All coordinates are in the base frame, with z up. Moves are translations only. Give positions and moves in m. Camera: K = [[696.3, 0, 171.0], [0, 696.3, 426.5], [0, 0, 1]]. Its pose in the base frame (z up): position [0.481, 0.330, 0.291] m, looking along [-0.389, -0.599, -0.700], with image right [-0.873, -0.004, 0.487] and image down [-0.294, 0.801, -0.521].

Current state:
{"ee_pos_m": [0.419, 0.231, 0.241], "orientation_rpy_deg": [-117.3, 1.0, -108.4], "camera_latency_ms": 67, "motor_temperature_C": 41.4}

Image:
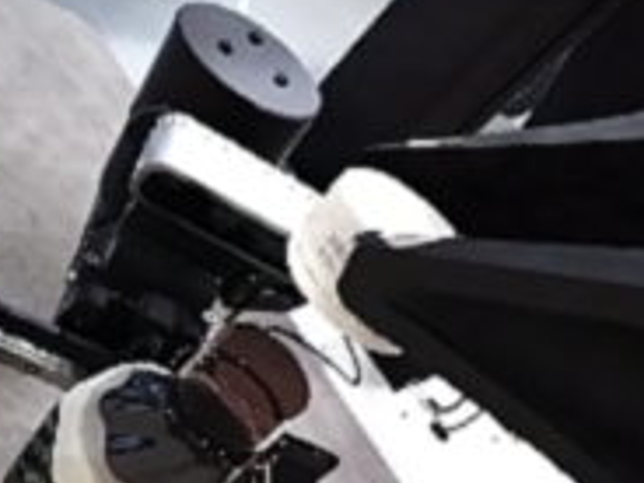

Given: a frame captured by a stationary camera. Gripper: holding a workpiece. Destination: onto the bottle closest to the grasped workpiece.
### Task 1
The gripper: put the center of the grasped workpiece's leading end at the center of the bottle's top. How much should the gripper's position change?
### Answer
[0.002, 0.001, -0.025]
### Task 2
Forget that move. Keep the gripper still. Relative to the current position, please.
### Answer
[0.000, 0.000, 0.000]
